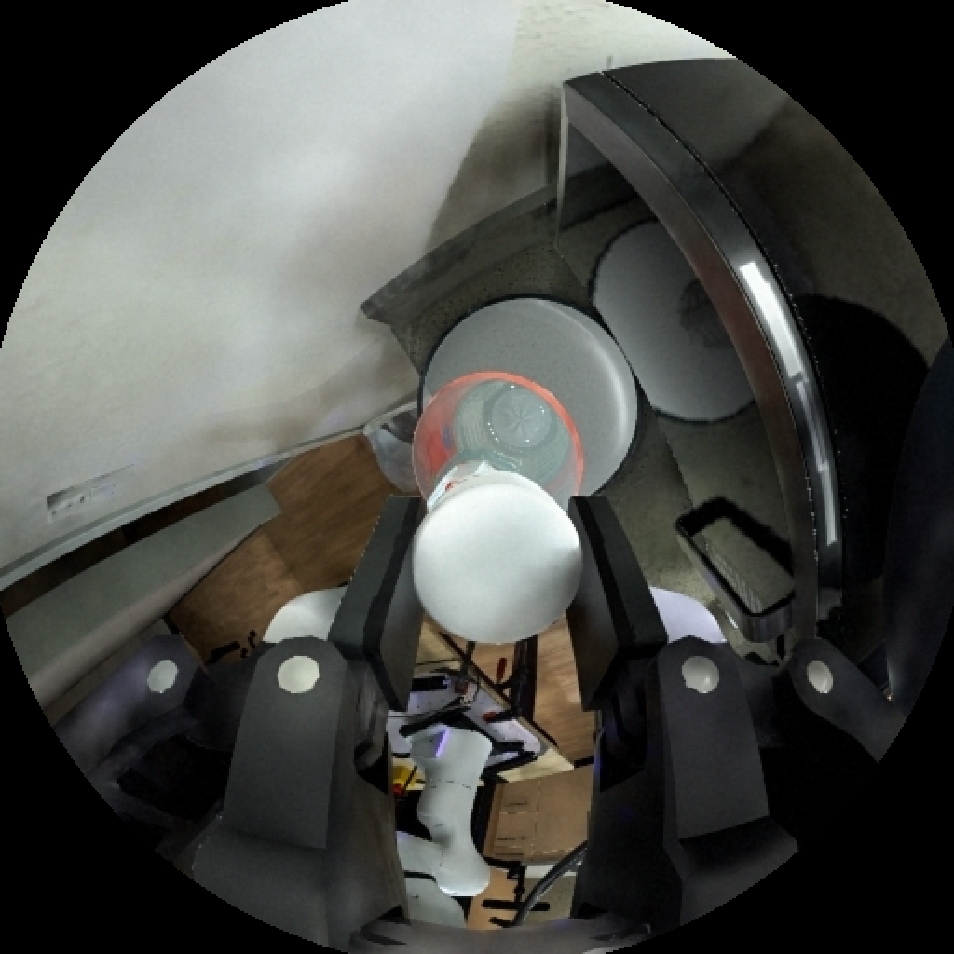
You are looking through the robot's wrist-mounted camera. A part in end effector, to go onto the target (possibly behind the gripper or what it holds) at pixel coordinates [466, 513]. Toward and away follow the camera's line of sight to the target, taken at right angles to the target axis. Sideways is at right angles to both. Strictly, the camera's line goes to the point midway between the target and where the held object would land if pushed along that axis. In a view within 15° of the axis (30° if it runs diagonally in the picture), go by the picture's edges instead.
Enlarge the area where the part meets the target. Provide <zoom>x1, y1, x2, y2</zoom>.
<zoom>390, 390, 640, 640</zoom>
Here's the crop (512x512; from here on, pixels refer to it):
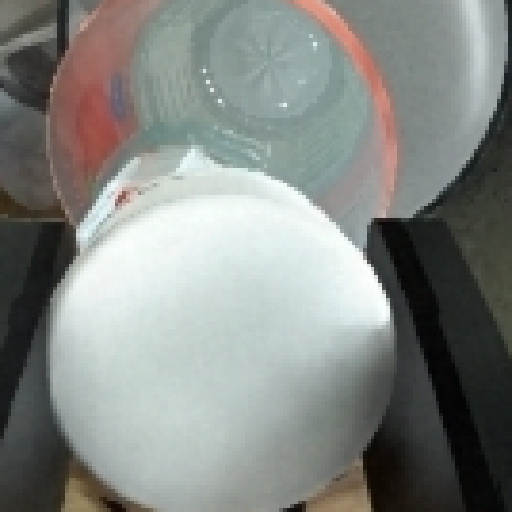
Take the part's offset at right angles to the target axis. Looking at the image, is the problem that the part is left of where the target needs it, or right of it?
It's right of it.
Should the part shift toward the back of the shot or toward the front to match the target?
Toward the back
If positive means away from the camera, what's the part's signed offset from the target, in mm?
-8.7 mm
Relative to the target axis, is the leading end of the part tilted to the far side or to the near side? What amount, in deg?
Far side, 12.3°
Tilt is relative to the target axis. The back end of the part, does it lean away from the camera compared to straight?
No
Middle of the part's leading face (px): [216, 308]
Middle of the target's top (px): [158, 254]
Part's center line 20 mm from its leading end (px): [218, 373]
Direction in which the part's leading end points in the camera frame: [0.04, -0.09, 0.99]
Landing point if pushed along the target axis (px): [238, 229]
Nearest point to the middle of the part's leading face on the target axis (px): [112, 336]
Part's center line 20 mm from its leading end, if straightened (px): [185, 409]
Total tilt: 12.7°
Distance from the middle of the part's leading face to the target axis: 12.8 mm
